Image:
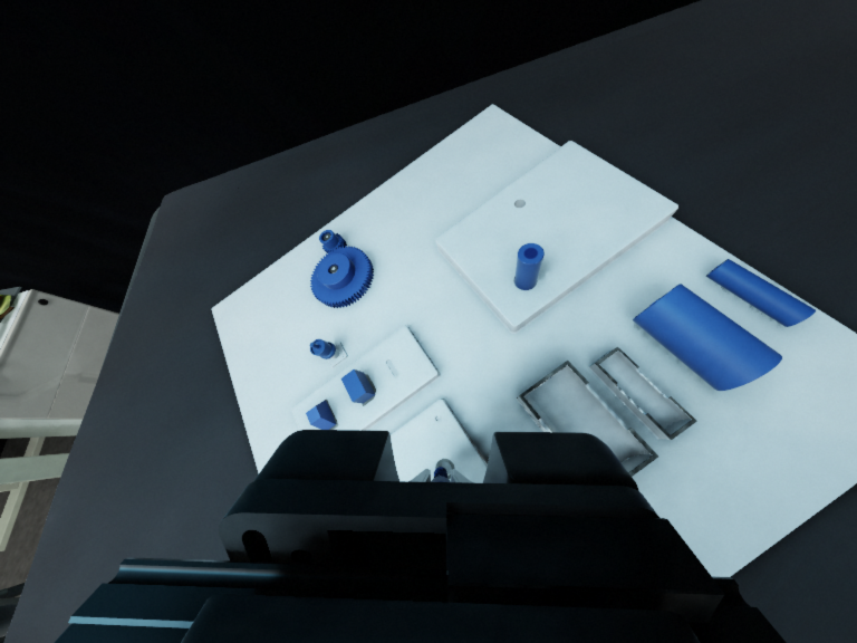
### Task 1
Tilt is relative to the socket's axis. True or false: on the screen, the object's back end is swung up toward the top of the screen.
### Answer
False
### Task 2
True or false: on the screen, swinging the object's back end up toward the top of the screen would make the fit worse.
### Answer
False
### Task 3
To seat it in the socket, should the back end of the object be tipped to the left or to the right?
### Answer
left
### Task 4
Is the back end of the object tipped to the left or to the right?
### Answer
right
